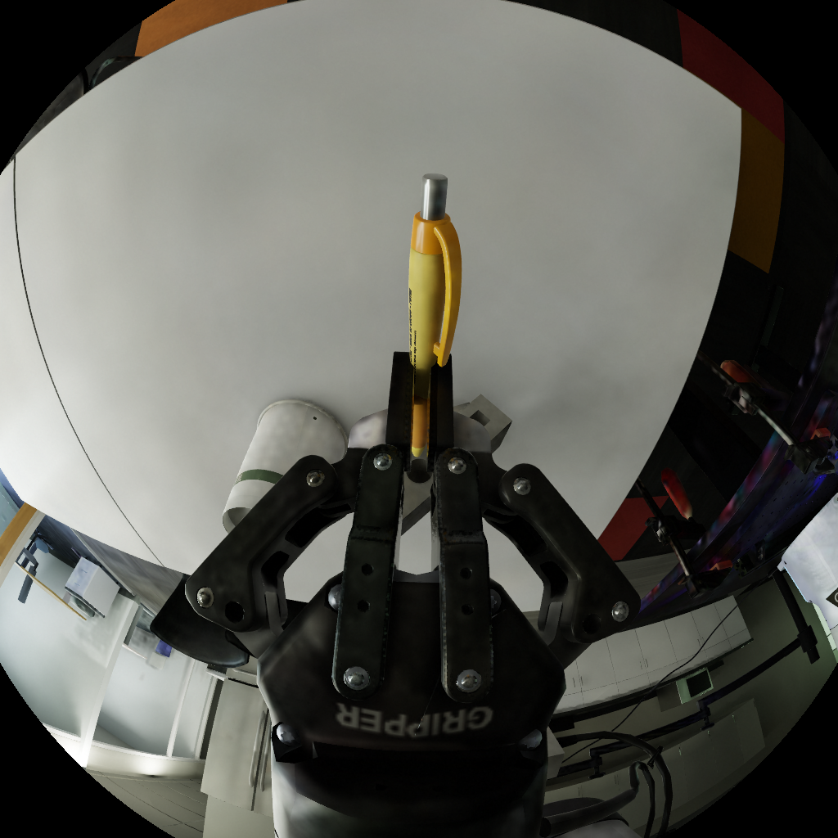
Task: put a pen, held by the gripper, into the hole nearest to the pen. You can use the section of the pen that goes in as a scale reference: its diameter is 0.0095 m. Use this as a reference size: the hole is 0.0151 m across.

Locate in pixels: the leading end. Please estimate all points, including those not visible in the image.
(417, 453)
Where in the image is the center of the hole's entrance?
(419, 470)
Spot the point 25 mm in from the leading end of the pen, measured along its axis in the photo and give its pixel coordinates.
(418, 430)
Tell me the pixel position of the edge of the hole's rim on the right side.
(432, 471)
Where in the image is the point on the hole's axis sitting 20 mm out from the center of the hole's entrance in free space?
(420, 455)
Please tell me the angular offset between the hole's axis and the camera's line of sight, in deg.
22
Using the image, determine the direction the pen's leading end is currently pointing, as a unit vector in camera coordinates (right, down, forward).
[-0.03, 0.52, 0.85]
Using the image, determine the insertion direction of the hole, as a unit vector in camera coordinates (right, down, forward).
[-0.02, 0.52, 0.85]
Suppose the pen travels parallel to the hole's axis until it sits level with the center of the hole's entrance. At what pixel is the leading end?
(416, 463)
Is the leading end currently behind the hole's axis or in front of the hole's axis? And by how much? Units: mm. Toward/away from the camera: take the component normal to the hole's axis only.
4.5 mm behind
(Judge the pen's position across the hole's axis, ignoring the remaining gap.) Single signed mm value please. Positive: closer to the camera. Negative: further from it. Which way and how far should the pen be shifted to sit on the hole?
4.5
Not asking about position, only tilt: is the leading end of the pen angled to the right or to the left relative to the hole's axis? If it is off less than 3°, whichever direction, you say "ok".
ok
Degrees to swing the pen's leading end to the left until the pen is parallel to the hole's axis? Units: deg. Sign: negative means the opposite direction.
-1
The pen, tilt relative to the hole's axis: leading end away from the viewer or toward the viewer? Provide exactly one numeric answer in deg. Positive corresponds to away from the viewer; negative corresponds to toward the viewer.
0
